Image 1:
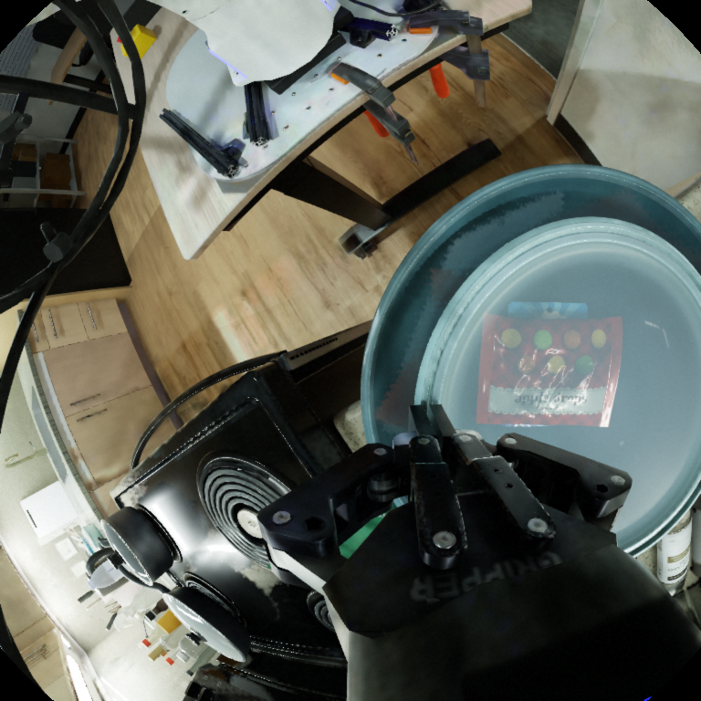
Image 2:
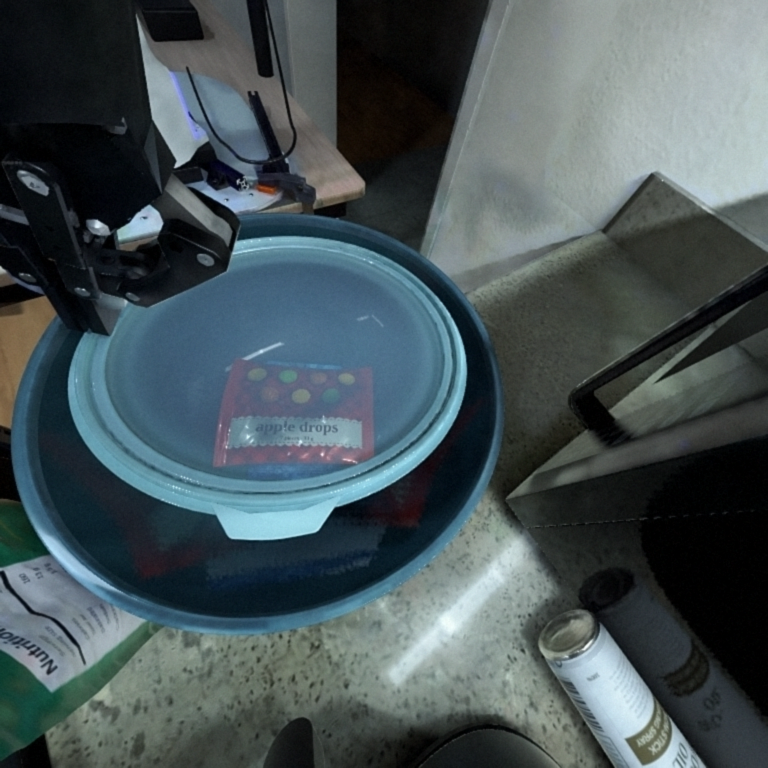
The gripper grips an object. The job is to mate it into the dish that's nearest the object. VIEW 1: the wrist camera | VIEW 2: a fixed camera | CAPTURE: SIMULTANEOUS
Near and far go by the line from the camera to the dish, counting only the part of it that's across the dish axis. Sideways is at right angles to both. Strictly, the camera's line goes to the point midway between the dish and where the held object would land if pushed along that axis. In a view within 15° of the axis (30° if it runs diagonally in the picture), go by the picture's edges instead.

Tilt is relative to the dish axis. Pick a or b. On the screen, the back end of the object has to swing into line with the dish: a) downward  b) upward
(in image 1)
a
